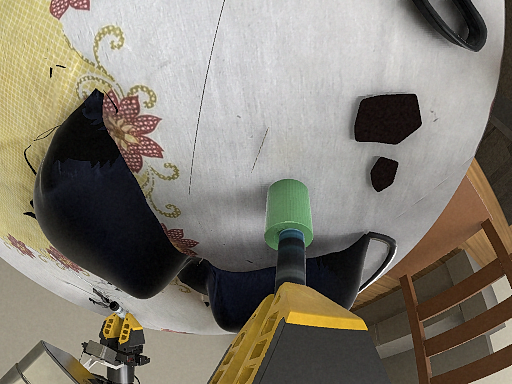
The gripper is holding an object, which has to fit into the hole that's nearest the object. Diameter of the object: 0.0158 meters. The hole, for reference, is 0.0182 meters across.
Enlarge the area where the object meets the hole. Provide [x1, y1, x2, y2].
[250, 200, 350, 300]
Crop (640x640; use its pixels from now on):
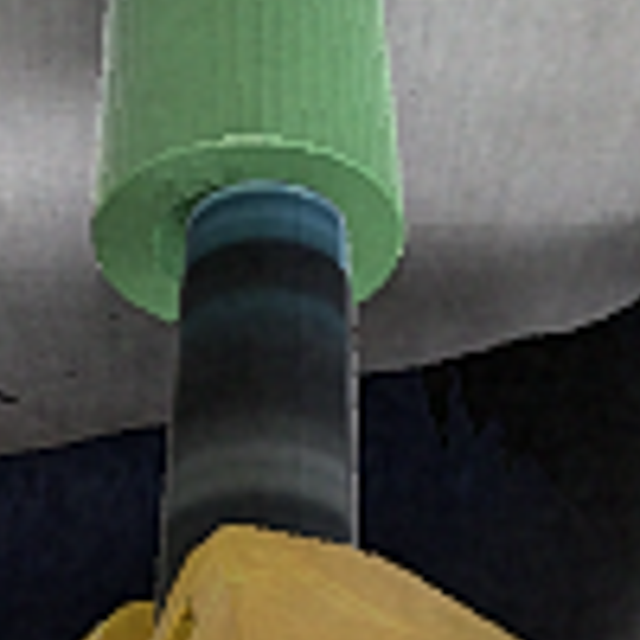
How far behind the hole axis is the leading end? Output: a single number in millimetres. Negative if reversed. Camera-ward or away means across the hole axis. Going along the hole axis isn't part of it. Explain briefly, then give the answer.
Leading end at [266, 231], hole at [248, 245]
Gap along the axis ≈ 2.2 mm
Pushed straight in, it lands at [266, 212]
Its miss has a component of 32.5 px toward the viewer
Scale that way ≈ 6.58 px/mm
Offset = 32.5 / 6.58 = 4.9 mm
Answer: -4.9
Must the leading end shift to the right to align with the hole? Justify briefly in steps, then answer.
Leading end at [266, 231], hole at [248, 245]
Gap along the axis ≈ 2.2 mm
Pushed straight in, it lands at [266, 212]
Its miss has a component of 18.6 px to the right
Scale that way ≈ 10.61 px/mm
Offset = 18.6 / 10.61 = 1.8 mm
Answer: no
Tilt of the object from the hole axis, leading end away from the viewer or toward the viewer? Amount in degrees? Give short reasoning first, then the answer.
Leading end at [266, 231]
20 mm back along its center line: [263, 416]
If it were straight, that would be at [268, 415]
The difference has a component of 1.2 px away from the viewer
At about 6.19 px/mm, that's 1.2 / 6.19 = 0.2 mm
Its rear end leans asin(0.2 / 20) = 1° that way, so its leading end points toward the viewer
Answer: 1 deg toward
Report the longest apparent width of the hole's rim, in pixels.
190
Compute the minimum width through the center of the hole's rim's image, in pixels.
116
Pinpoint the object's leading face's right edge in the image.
[347, 230]
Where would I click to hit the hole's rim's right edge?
[343, 243]
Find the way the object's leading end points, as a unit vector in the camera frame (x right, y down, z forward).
[0.10, -0.67, 0.73]
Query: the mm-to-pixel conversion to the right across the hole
10.5
